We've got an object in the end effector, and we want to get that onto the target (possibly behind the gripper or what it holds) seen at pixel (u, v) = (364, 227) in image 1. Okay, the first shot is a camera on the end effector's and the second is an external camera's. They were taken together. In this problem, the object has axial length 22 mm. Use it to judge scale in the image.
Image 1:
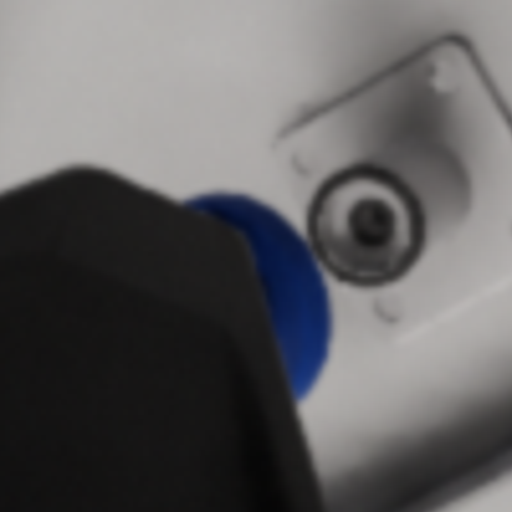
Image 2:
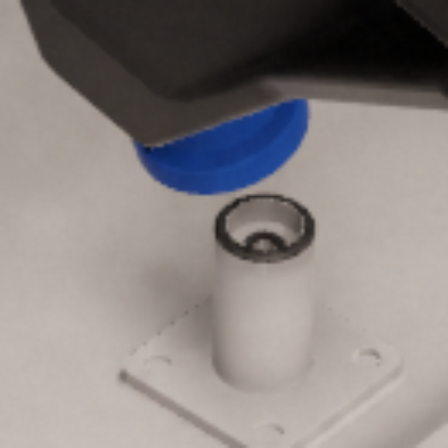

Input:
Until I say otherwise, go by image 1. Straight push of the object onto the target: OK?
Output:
Not yet. Tilt the object's tail end 15° to the right and 3° toward the top of the picture, pivoting on its leading end. Move the object 5 mm to the right and 3 mm toward the top of the picture. Then slide it straight on.
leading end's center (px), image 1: (237, 304)
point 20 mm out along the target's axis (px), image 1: (275, 286)
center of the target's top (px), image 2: (265, 224)
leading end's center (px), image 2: (223, 130)
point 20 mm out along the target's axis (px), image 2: (268, 38)
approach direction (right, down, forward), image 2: [0.00, 0.75, 0.66]
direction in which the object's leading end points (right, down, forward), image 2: [0.23, 0.64, 0.73]
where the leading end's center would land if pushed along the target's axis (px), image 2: (221, 255)
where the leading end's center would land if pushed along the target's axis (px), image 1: (299, 264)
